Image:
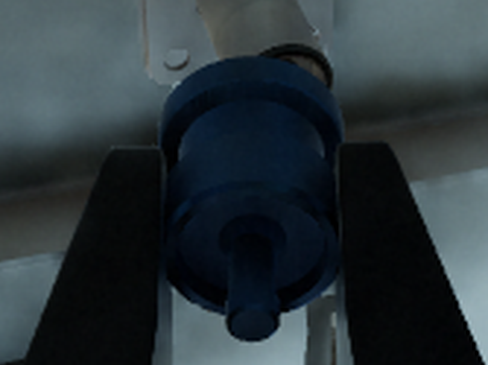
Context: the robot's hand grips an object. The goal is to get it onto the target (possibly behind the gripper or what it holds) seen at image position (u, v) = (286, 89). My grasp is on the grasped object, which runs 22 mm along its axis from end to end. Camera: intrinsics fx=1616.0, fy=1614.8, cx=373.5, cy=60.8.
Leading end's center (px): (251, 126)
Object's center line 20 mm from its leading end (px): (252, 302)
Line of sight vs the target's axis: 40°
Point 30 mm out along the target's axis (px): (402, 343)
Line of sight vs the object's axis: 38°
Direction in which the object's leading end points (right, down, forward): [-0.07, -0.58, 0.81]
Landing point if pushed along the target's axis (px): (240, 100)
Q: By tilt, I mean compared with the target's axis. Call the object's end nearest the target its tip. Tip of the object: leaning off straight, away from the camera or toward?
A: Away
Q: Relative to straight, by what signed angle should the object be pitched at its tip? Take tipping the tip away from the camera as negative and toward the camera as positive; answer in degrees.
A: +5°
